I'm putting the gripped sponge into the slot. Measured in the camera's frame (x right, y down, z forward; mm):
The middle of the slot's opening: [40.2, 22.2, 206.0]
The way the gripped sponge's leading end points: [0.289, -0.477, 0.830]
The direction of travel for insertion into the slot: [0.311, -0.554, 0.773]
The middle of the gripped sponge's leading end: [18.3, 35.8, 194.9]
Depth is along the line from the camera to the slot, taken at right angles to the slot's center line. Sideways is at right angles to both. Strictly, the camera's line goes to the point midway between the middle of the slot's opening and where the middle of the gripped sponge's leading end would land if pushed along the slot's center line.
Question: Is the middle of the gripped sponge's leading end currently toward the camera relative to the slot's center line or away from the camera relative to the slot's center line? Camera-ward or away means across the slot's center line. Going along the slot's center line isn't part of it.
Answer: away
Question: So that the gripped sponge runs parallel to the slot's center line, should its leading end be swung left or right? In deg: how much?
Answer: 1 degree right
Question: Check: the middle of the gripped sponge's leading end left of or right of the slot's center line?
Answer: left
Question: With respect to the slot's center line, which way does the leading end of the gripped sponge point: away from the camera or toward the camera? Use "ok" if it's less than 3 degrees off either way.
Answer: away
